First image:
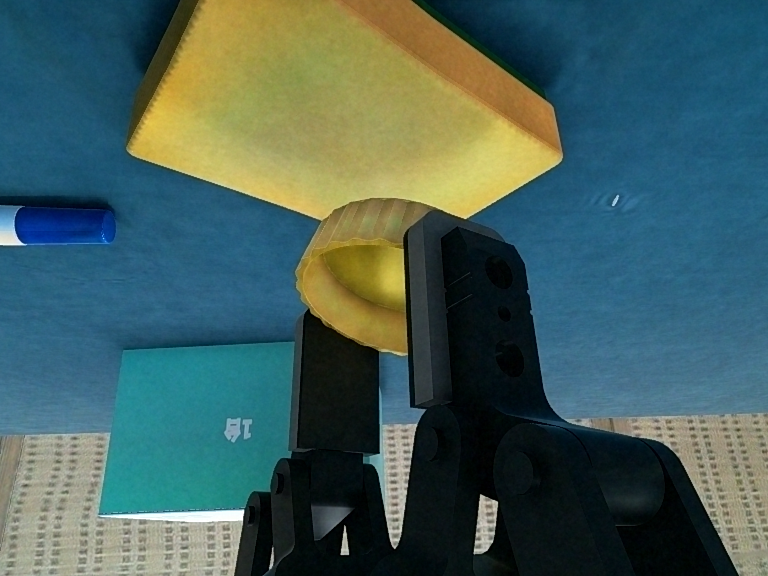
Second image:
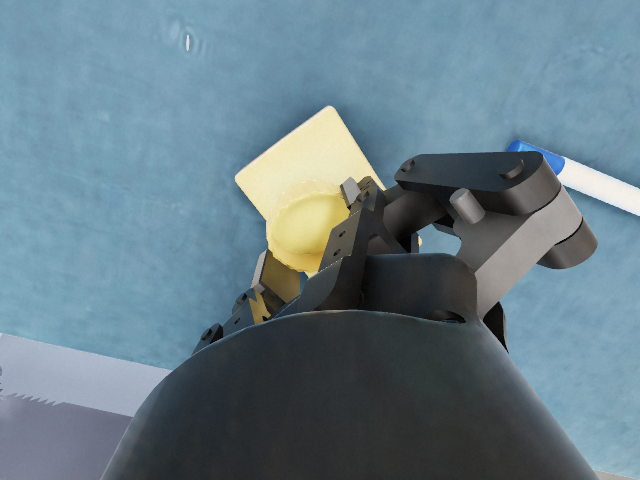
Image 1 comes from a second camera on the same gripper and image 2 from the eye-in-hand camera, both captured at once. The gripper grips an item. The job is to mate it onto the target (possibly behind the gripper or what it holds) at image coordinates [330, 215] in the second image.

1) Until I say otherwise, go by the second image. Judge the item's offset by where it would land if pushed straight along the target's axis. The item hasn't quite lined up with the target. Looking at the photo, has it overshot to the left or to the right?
It has overshot to the left.

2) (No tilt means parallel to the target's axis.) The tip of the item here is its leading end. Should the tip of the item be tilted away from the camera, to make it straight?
Yes

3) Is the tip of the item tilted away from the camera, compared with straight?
No

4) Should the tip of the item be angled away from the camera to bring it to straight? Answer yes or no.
yes

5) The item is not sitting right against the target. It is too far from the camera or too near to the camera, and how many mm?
Too near to the camera, by 8 mm.

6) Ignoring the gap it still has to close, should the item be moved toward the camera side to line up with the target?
No

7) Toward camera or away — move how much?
8 mm away from the camera.

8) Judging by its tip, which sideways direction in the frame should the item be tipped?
Right
